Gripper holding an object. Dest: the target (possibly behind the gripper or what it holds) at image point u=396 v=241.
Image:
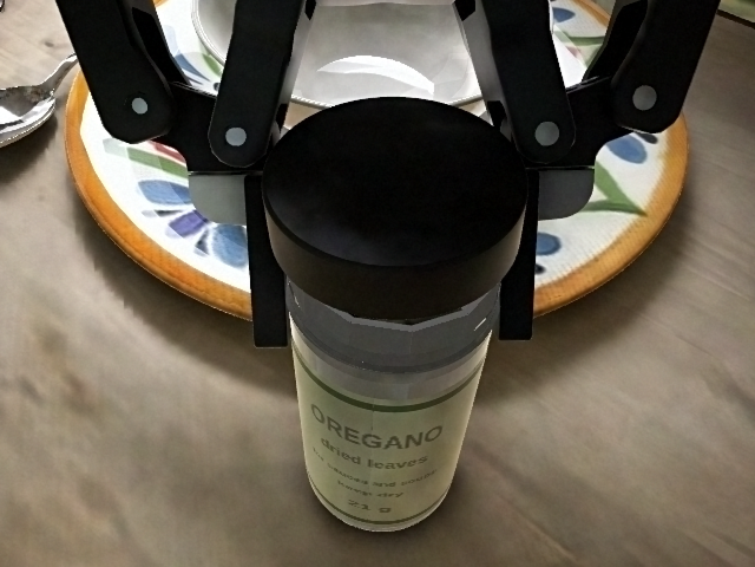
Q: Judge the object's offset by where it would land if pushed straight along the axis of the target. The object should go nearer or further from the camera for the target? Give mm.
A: Nearer, 2.4 mm.
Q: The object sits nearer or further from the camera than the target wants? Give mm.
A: Further, 2.4 mm.
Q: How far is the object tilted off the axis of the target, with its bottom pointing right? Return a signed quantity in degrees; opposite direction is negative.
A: 3
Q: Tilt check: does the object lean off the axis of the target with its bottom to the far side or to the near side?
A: near side
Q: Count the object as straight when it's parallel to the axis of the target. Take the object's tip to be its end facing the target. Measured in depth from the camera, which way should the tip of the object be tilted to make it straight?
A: Away from the camera
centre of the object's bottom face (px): (394,223)
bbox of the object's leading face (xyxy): [269, 145, 520, 321]
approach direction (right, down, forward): [-0.04, 0.62, 0.78]
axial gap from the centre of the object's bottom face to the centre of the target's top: 2.5 mm
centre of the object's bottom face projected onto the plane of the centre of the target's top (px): (393,232)
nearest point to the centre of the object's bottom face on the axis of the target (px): (397,232)
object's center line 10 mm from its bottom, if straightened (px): (397,187)
